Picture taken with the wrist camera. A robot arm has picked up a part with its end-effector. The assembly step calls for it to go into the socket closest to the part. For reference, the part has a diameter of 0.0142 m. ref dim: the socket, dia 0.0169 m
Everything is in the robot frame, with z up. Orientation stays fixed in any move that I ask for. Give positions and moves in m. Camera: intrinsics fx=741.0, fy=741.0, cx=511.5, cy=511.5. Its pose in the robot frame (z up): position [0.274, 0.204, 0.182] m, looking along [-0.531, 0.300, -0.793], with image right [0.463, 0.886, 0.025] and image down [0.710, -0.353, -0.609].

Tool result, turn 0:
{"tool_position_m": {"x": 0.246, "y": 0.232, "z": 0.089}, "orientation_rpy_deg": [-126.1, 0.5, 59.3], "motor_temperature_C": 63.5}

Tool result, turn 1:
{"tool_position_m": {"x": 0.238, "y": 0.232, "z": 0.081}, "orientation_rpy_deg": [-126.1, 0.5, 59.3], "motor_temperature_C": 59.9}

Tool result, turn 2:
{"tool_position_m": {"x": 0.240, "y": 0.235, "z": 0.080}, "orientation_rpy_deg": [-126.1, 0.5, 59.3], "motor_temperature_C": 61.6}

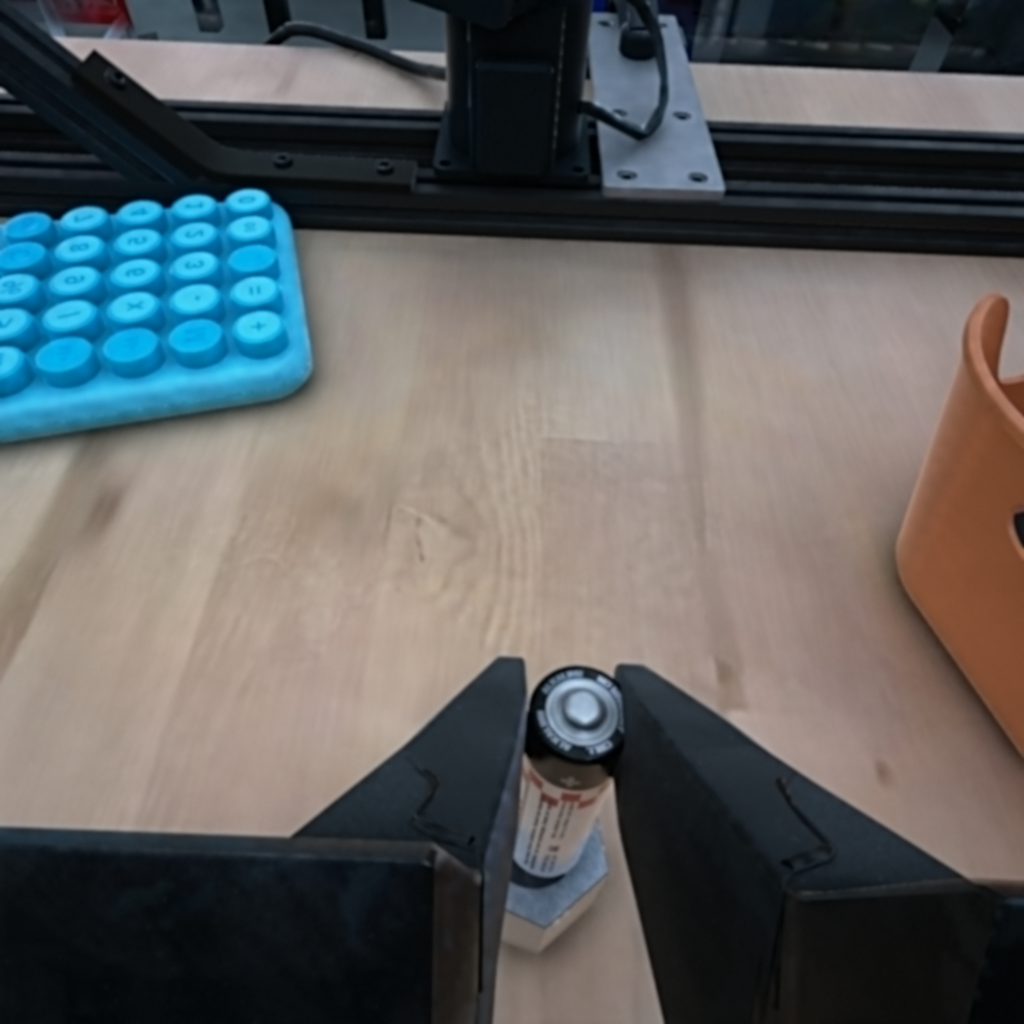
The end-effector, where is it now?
{"x": 0.240, "y": 0.235, "z": 0.080}

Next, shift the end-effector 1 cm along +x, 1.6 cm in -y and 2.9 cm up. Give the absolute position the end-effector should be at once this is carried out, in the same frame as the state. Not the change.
{"x": 0.250, "y": 0.219, "z": 0.109}

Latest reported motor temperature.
61.6 C
